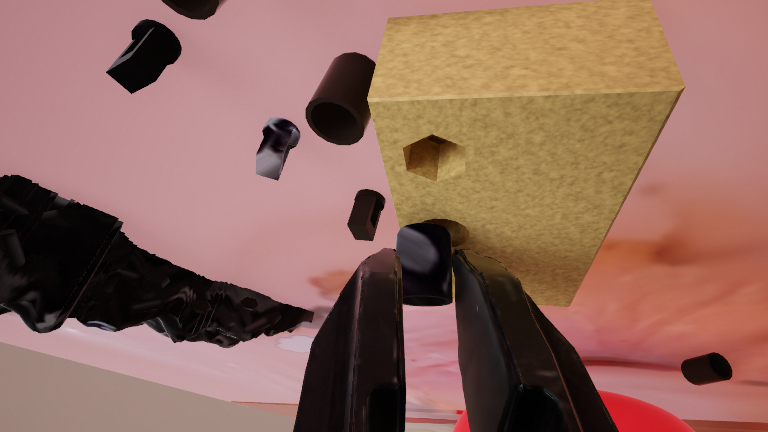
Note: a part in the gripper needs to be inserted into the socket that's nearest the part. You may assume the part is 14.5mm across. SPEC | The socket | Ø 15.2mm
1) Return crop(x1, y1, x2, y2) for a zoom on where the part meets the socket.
crop(320, 160, 500, 340)
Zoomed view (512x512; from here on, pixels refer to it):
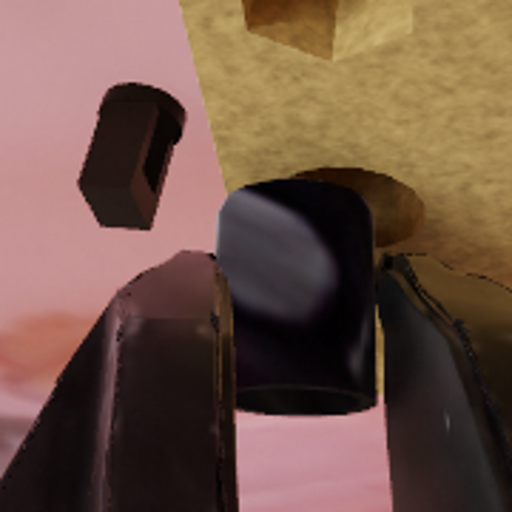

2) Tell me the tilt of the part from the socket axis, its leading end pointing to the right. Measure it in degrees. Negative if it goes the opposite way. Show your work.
Leading end at (294, 190)
20 mm back along its center line: (293, 401)
If it were straight, that would be at (272, 386)
The difference has a component of 21.7 px to the right
At about 11.62 px/mm, that's 21.7 / 11.62 = 1.9 mm
Its back end leans asin(1.9 / 20) = 5° that way, so its leading end points to the left
Final answer: -5

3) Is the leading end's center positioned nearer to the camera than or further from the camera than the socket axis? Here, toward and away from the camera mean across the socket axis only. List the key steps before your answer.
Leading end at (294, 190), socket at (346, 210)
Gap along the axis ≈ 1.3 mm
Pushed straight in, it lands at (296, 178)
Its miss has a component of 26.8 px nearer to the camera
Scale that way ≈ 5.56 px/mm
Offset = 26.8 / 5.56 = 4.8 mm
Final answer: nearer

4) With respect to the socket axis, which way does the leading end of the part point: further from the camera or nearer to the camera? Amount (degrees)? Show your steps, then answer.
If it were straight, the part would be seen about 57° from end-on
It's seen about 69° from end-on
Its back end leans 69 - 57 = 12° further from the camera, so its leading end points nearer to the camera
Final answer: nearer, 12°

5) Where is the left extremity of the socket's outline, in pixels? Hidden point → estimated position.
(267, 202)

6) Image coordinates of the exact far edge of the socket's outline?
(341, 249)

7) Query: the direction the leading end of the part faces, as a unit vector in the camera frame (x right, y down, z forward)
[0.04, -0.92, 0.38]
